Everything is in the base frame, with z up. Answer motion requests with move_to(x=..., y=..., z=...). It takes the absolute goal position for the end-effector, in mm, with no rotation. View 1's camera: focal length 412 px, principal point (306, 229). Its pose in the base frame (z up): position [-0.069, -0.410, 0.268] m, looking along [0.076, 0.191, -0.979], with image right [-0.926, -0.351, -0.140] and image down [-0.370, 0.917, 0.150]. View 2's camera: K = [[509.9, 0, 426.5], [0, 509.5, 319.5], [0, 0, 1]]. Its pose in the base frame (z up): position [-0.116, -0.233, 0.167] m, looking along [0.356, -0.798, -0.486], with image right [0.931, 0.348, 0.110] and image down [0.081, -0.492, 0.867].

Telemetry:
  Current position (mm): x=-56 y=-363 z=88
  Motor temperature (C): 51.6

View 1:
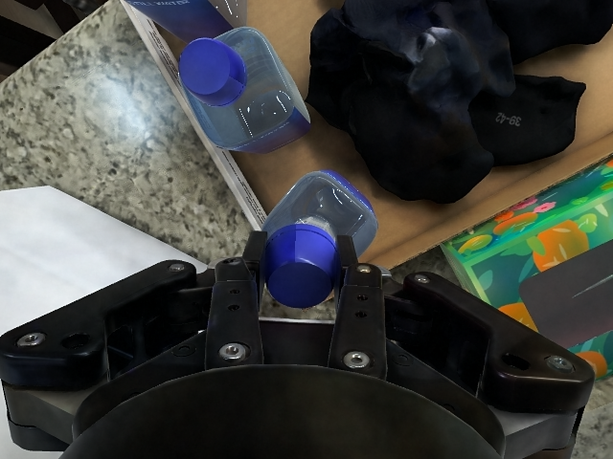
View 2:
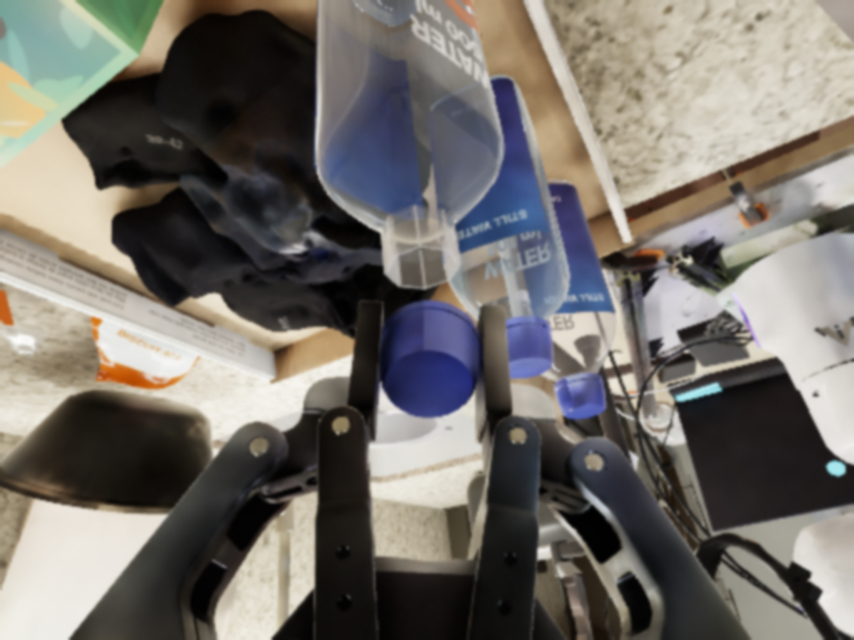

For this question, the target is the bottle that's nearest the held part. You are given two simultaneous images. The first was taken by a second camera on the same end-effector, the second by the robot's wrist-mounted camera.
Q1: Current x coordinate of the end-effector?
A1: -56 mm
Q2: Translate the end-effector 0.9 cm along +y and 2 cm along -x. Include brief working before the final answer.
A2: Now at x=-56 y=-363 z=88
Move by x=-20 y=9 z=0
x: -56 - 20 = -76
y: -363 + 9 = -354
z: 88 + 0 = 88
Answer: move_to(x=-76, y=-354, z=88)
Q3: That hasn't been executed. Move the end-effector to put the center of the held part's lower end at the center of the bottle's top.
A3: move_to(x=-56, y=-360, z=62)
